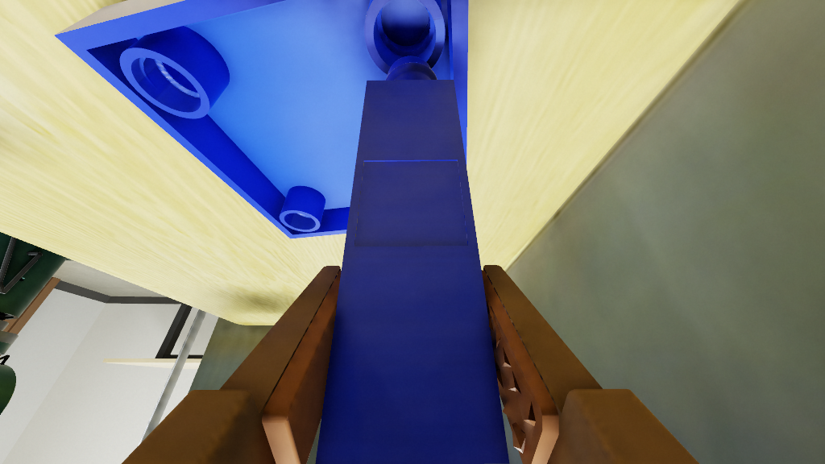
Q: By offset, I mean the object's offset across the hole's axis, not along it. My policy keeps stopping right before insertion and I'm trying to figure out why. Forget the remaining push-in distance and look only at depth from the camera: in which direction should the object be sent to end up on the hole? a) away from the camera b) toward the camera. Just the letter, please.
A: b
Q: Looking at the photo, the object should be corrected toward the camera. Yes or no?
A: Yes
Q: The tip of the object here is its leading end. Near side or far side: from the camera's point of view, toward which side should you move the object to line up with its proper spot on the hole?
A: Near side
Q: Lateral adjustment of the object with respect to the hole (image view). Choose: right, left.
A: Left
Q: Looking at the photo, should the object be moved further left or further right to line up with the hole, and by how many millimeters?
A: Further left, 2.7 mm
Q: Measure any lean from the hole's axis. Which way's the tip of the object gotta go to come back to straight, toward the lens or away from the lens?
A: Away
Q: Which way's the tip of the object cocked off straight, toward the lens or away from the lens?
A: Toward
